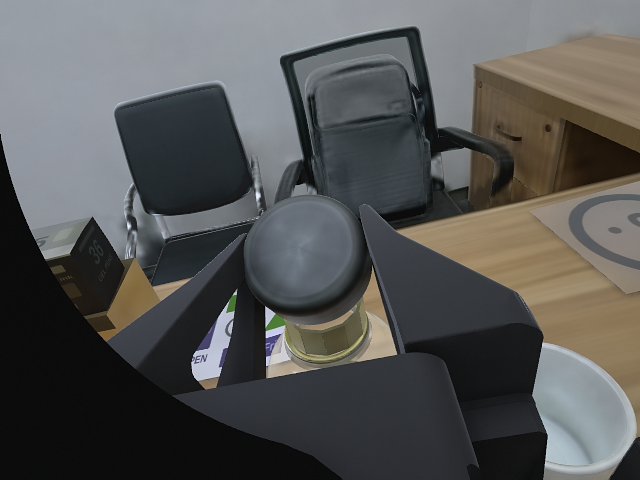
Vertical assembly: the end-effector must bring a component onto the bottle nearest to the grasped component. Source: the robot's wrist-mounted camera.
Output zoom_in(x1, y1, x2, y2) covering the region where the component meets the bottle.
zoom_in(180, 160, 470, 450)
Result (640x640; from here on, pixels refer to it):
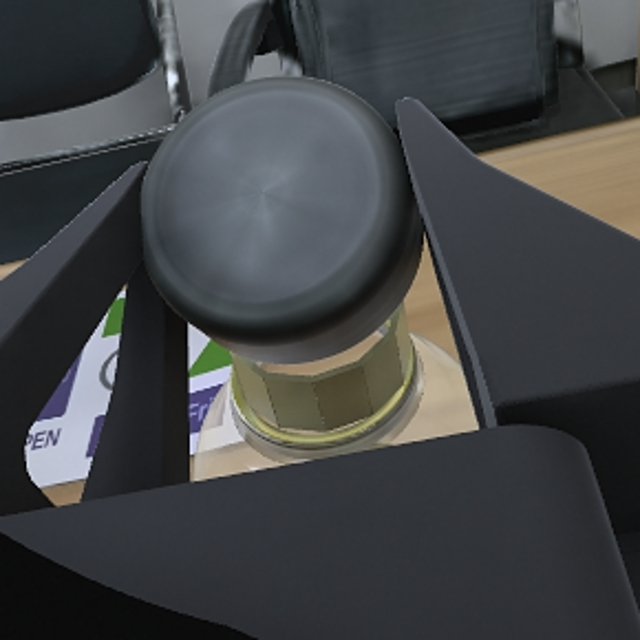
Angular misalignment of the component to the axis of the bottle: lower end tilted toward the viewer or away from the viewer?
away
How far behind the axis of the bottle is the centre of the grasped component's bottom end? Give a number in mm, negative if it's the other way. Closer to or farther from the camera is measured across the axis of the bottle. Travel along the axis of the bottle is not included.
-15
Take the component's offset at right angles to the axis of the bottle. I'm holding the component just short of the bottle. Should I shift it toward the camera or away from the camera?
I should shift it away from the camera.
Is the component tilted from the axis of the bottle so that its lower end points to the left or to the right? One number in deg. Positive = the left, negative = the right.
-9.1
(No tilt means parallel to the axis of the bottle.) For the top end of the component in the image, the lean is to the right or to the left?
left
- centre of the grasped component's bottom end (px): [294, 234]
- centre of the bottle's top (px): [311, 310]
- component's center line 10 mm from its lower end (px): [278, 212]
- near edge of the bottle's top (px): [328, 378]
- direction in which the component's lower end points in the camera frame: [0.23, 0.39, 0.89]
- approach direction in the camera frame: [0.18, 0.80, 0.57]
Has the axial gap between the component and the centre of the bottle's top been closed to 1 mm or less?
no
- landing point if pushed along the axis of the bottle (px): [327, 364]
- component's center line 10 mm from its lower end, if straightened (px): [282, 185]
